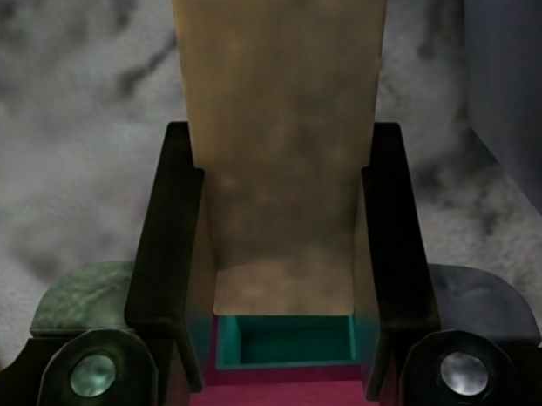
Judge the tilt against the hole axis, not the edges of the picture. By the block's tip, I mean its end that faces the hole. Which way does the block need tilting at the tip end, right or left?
Right

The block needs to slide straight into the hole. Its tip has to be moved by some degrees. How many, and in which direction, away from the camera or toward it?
10.8 degrees, away from the camera.

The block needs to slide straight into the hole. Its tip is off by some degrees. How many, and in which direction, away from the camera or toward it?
10.8 degrees, toward the camera.

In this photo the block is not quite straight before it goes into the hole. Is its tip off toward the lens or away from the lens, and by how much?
Toward the lens, 10.8°

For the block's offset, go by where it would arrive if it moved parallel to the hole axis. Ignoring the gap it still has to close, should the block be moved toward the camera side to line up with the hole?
No

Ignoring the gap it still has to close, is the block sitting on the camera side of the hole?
Yes

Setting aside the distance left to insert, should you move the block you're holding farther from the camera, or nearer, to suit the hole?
Farther
